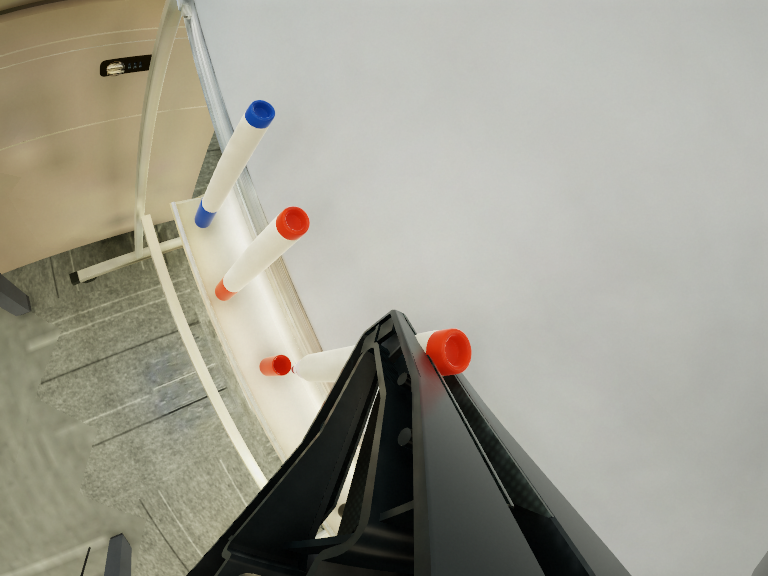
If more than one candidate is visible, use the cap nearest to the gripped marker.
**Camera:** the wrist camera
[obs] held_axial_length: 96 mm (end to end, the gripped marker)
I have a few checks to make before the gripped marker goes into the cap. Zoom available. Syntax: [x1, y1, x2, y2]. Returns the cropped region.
[240, 330, 340, 430]
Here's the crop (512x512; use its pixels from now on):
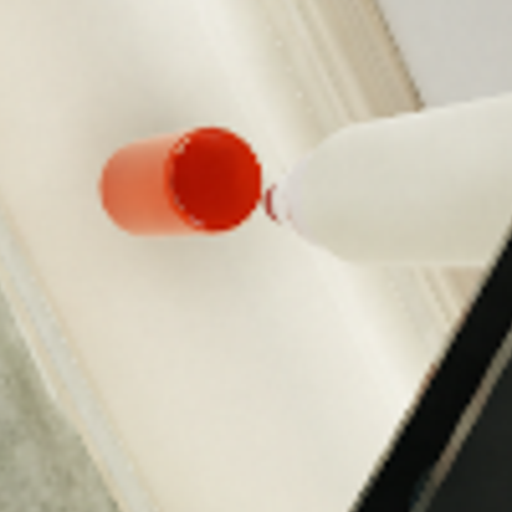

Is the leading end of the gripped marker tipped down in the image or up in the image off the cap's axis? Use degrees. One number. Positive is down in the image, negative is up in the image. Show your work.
Leading end at (271, 203)
30 mm back along its center line: (421, 190)
If it were straight, that would be at (429, 189)
The difference has a component of 0.4 px up in the image
At about 14.0 px/mm, that's 0.4 / 14.0 = 0.0 mm
Its back end leans asin(0.0 / 30) = 0° that way
Final answer: 0

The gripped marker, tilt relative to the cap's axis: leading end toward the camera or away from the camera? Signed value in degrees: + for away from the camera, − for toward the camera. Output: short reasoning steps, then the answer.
If it were straight, the gripped marker would be seen about 22° from end-on
It's seen about 21° from end-on
Its back end leans 22 - 21 = 1° toward the camera, so its leading end points away from the camera
Final answer: 1

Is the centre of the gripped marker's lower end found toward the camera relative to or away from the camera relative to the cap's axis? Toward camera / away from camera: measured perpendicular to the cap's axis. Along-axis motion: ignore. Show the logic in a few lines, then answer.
Leading end at (271, 203), cap at (214, 179)
Gap along the axis ≈ 22.6 mm
Pushed straight in, it lands at (183, 210)
Its miss has a component of 34.5 px toward the camera
Scale that way ≈ 9.57 px/mm
Offset = 34.5 / 9.57 = 3.6 mm
Final answer: toward

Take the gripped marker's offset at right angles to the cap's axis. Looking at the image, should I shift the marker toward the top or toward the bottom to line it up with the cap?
Shift it toward the top of the image.

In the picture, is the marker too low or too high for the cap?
It's too low in the picture.

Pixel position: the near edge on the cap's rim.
(171, 184)

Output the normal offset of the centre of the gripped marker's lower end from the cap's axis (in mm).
4.5
